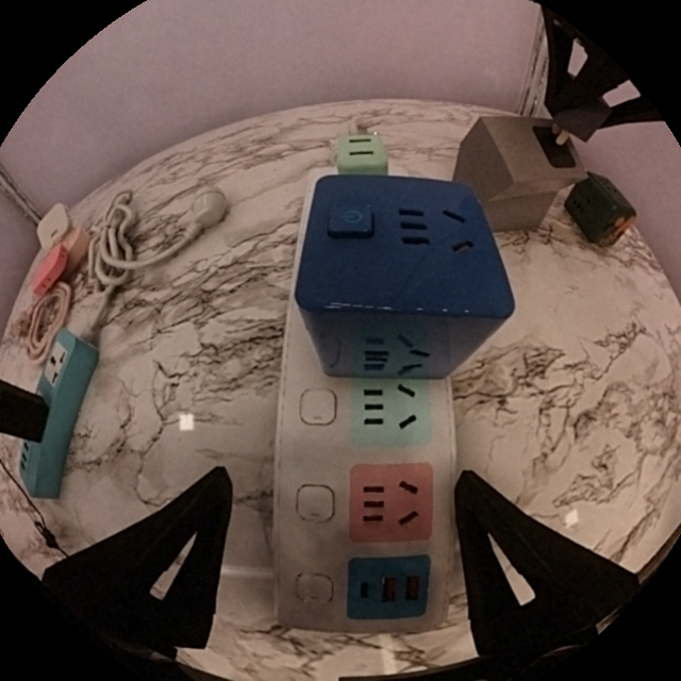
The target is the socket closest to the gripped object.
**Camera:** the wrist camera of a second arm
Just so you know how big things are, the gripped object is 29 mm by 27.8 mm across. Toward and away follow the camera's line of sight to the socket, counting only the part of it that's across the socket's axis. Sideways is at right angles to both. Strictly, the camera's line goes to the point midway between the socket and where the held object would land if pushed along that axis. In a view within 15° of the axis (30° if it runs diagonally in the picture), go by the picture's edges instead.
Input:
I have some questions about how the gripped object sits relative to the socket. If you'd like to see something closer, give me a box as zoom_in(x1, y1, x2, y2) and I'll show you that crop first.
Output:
zoom_in(500, 100, 610, 210)
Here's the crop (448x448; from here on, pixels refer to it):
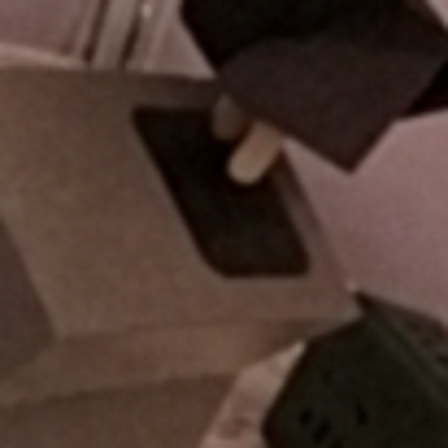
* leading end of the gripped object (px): (227, 156)
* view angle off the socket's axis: 54°
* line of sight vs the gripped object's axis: 68°
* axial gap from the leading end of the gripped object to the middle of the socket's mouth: 5 mm
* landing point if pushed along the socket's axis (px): (211, 167)
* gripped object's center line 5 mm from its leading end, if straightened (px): (244, 144)
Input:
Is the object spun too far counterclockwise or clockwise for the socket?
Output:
Clockwise
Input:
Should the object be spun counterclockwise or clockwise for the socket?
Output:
Counterclockwise
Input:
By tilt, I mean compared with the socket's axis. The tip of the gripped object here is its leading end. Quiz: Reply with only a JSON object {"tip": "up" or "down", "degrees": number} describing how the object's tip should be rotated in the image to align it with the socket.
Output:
{"tip": "up", "degrees": 14}
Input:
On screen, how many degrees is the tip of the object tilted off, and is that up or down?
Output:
14°, down
